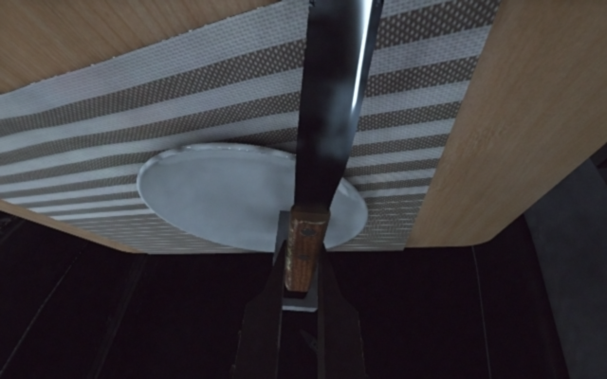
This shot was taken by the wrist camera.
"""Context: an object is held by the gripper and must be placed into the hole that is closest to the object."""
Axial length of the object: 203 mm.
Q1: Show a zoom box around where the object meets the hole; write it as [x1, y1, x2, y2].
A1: [260, 240, 360, 340]
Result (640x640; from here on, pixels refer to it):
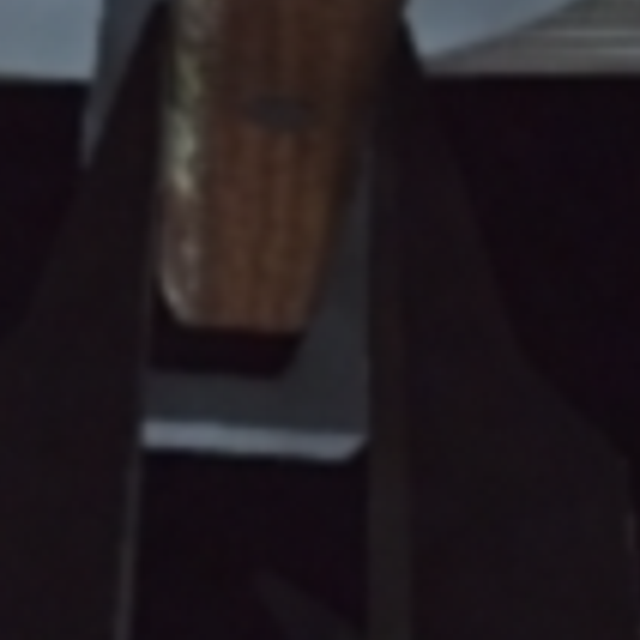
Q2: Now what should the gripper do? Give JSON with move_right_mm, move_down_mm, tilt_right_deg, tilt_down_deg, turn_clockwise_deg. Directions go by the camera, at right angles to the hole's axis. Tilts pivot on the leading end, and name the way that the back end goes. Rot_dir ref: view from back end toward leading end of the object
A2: {"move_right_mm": -3.3, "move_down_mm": -0.7, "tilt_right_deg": -1, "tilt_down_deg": 6, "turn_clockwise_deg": 0}
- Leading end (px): (245,275)
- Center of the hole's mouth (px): (215,301)
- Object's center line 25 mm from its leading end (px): (257,204)
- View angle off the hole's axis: 9°
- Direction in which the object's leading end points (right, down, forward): [-0.07, 0.62, 0.78]
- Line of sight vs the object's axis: 15°
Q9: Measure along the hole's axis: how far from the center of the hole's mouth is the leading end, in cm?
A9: Hard to tell when looking along the axis: roughly 1.3 to 3.4 cm. A side view would help.
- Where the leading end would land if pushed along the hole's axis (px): (241,307)
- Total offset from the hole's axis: 0.3 cm
